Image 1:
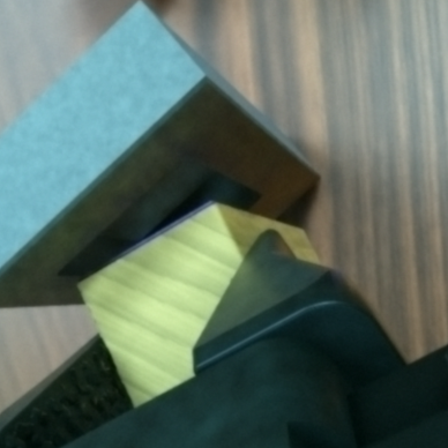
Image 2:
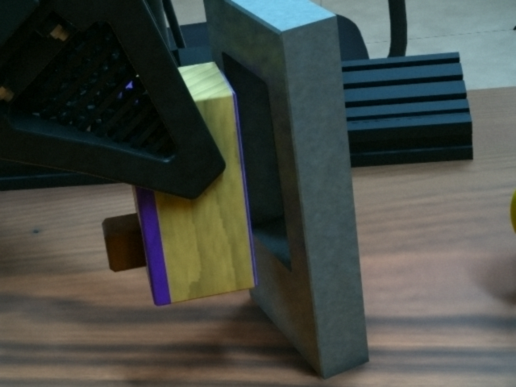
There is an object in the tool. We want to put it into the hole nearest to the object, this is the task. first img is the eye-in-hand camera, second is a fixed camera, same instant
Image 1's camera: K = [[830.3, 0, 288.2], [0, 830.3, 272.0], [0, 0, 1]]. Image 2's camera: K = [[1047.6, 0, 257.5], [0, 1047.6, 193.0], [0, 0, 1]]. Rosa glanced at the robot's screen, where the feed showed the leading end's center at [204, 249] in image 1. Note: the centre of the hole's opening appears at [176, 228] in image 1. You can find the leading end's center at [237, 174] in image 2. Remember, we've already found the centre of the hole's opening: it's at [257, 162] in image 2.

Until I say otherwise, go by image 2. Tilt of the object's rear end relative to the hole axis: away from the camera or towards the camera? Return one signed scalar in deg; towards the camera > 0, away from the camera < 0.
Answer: -10
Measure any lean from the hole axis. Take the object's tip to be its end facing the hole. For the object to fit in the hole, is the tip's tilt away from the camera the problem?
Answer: No
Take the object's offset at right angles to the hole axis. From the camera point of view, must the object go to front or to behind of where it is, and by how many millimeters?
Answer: To behind, 1.2 mm
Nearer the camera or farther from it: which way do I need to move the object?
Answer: Farther from it.
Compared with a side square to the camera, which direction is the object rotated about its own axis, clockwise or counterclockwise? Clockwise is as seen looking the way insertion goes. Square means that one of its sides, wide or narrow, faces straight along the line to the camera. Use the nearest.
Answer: Clockwise
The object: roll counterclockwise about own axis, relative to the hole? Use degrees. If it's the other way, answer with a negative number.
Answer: 3
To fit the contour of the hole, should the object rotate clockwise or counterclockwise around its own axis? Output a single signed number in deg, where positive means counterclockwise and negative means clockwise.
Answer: -3
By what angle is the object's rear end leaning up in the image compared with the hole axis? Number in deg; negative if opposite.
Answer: 8
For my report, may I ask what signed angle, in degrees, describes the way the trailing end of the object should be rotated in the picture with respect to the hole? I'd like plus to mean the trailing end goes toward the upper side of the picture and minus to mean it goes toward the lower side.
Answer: -8°
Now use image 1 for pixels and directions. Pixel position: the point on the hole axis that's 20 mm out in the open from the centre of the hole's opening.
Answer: [234, 298]
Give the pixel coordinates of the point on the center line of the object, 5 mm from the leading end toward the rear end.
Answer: [214, 269]
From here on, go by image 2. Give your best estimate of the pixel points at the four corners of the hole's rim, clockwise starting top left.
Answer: [221, 49], [267, 83], [292, 274], [248, 229]
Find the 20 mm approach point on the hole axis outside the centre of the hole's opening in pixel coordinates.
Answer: [197, 182]
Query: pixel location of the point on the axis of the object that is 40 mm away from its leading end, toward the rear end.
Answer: [107, 197]
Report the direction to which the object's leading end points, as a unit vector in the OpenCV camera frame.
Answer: [0.97, -0.17, 0.14]
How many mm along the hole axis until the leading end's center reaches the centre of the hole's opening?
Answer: 7.5 mm
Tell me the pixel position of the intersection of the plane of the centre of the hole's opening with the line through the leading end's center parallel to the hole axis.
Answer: [259, 167]
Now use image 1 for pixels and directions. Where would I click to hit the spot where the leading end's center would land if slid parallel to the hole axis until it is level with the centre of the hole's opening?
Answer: [183, 223]
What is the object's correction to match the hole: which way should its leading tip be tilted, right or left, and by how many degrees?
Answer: Left, 13 degrees
